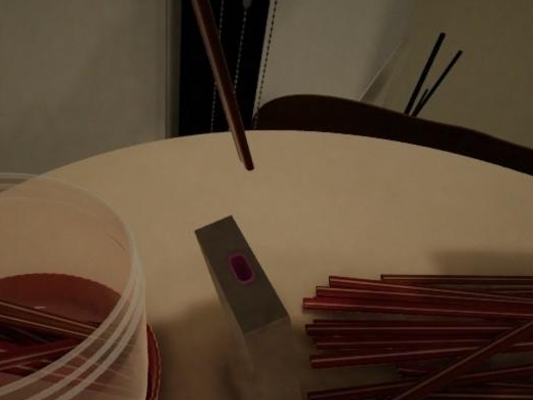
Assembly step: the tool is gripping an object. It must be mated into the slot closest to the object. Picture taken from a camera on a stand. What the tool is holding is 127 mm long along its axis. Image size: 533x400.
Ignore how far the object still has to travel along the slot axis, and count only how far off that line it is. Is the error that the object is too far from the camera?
Yes
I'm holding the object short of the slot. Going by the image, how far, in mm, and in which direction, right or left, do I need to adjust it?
6.1 mm, left
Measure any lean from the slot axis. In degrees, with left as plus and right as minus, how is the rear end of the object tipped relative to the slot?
+4°
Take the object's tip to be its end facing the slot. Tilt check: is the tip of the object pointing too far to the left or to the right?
right
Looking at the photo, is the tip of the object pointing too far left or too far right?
It's pointing too far right.
